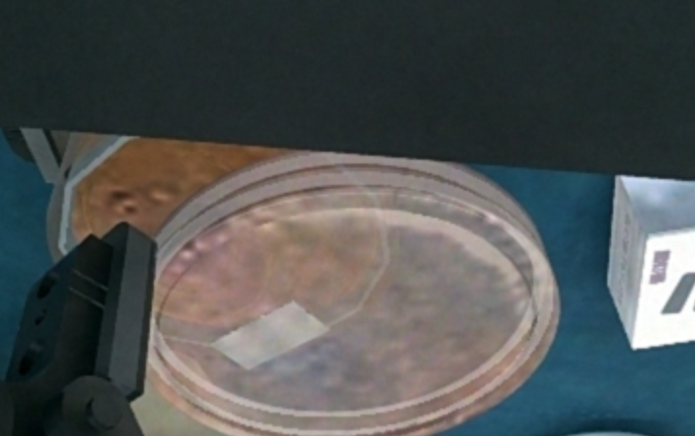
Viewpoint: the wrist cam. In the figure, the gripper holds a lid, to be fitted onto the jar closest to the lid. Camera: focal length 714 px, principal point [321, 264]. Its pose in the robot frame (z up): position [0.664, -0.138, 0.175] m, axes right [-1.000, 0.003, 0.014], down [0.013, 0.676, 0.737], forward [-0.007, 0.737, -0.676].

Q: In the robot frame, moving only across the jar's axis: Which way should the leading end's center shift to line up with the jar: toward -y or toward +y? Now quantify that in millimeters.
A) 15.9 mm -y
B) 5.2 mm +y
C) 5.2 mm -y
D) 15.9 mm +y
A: B

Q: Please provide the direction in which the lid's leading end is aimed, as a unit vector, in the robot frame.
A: [0.03, 0.01, -1.00]

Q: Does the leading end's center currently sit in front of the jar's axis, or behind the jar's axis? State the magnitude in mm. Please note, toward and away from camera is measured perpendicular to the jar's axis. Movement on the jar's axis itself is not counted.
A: 7.0 mm in front

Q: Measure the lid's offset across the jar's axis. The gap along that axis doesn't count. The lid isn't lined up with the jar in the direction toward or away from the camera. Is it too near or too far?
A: Too near
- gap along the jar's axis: 20.7 mm
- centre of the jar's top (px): [227, 253]
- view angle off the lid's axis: 50°

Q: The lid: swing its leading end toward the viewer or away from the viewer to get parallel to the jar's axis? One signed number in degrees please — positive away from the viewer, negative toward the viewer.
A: -1

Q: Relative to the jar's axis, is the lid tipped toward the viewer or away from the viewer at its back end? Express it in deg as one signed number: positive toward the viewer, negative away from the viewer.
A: 1
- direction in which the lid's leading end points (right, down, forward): [-0.05, -0.73, 0.68]

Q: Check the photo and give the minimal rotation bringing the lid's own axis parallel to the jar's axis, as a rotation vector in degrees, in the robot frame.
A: [-1, 2, 0]

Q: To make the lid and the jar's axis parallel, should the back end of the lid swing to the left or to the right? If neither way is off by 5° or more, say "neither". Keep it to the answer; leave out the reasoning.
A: neither

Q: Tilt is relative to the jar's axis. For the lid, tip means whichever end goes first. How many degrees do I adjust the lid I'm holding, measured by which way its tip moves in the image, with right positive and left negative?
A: 2°
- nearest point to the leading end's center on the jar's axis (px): [220, 322]
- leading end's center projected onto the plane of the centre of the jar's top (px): [339, 237]
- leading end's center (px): [342, 305]
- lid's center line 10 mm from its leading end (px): [345, 342]

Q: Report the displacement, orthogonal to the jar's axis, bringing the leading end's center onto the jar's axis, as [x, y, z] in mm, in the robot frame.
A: [27.1, 5.2, 0.0]
